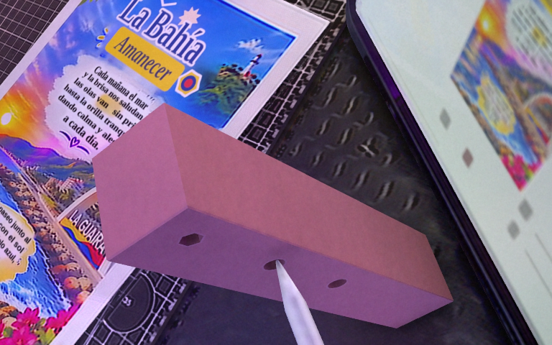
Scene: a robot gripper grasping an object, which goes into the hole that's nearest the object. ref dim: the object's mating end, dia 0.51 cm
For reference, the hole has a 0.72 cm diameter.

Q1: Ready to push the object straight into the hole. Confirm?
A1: Not yet. Swing the object's back end 4° to the left and 22° further from the camera, pivoting on its leading end. Move the object 0.1 cm to the left and 0.9 cm further from the camera. Then push it straight in.

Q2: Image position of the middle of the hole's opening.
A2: [274, 264]

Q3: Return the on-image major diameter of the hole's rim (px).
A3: 22 px

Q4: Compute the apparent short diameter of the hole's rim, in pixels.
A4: 9 px

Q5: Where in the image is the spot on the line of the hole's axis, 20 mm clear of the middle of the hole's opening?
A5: [291, 324]

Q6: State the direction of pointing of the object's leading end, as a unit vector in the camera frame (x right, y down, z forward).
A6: [-0.27, -0.56, 0.79]

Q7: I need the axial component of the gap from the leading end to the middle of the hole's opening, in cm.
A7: 0.3 cm

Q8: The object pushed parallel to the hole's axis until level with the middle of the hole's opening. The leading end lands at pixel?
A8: [274, 251]

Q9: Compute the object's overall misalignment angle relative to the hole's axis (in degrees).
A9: 22°
